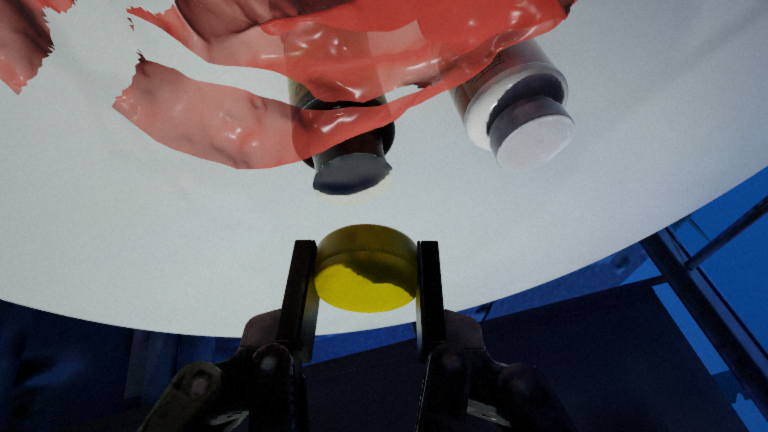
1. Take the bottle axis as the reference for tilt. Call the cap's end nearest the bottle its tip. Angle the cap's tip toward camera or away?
toward
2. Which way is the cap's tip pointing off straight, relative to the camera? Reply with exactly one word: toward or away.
away
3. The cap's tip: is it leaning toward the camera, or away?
away
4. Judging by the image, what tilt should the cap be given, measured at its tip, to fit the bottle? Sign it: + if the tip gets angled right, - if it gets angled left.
-11.6°
